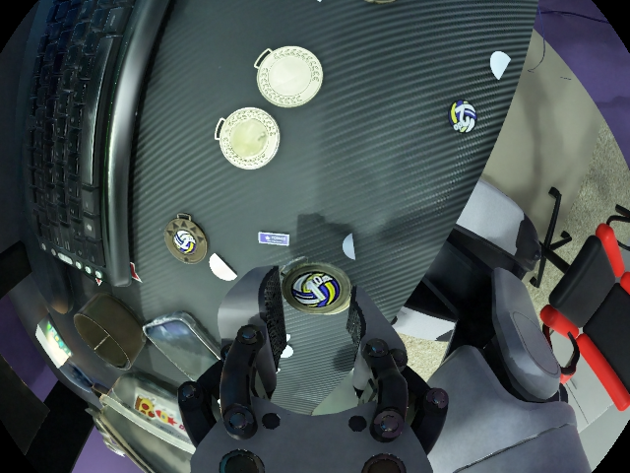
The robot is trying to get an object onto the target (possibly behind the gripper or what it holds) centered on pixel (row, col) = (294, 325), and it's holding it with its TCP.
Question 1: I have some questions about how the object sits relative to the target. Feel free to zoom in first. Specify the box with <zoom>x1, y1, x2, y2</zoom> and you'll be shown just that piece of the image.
<zoom>210, 140, 430, 360</zoom>
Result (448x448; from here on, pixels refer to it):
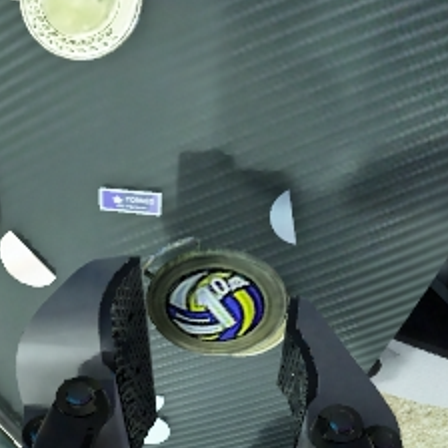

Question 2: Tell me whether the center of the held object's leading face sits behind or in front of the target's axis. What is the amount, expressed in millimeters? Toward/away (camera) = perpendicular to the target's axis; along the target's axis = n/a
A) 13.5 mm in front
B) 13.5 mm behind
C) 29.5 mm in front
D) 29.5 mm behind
C

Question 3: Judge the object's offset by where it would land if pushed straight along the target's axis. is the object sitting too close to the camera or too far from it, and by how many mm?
too close to the camera, 29.5 mm

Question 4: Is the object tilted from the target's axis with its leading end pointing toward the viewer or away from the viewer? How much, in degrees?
Toward, 5°

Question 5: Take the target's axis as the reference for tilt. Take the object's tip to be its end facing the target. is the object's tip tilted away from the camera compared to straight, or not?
no

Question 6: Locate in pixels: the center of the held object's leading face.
(212, 299)

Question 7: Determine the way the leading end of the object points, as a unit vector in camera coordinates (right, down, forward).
[0.03, -0.50, 0.86]

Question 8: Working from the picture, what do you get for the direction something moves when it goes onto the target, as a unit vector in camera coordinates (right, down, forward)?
[0.04, -0.43, 0.90]

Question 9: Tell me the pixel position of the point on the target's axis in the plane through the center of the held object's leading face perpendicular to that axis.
(233, 375)

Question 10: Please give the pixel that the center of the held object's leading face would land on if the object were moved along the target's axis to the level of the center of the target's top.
(216, 243)
